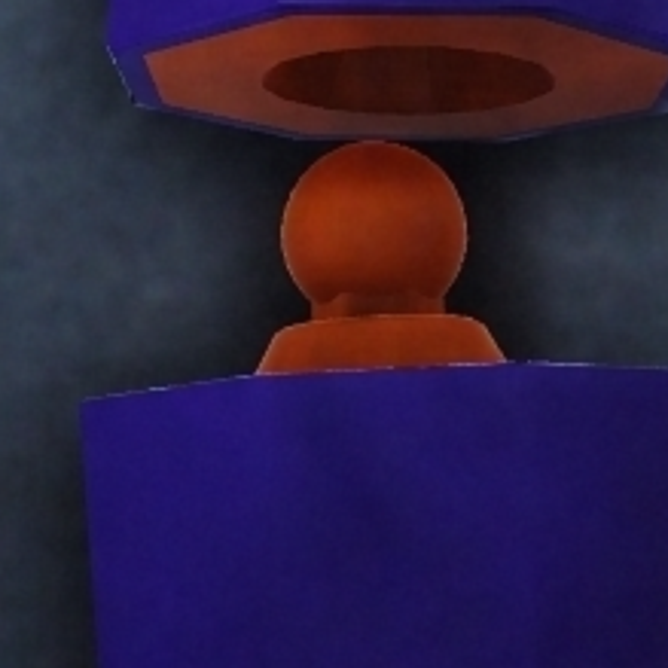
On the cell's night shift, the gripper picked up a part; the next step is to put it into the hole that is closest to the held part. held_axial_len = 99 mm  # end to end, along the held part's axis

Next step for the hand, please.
Tilt the part's back end 4° to the left, pivoting on its leading end. Shift the part 2.2 mm to the right and 1.6 mm toward the viewer. Then slide it straight in.
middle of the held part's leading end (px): (369, 143)
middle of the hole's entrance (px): (408, 80)
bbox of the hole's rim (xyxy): [267, 47, 548, 109]
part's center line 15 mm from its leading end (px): (382, 394)
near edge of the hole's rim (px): (409, 47)
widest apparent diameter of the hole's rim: 281 px
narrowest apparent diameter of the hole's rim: 62 px
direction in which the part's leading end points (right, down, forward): [-0.05, -0.99, 0.10]
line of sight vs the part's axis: 79°
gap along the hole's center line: 3.4 mm
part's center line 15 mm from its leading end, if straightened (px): (365, 394)
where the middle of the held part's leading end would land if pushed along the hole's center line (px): (370, 86)
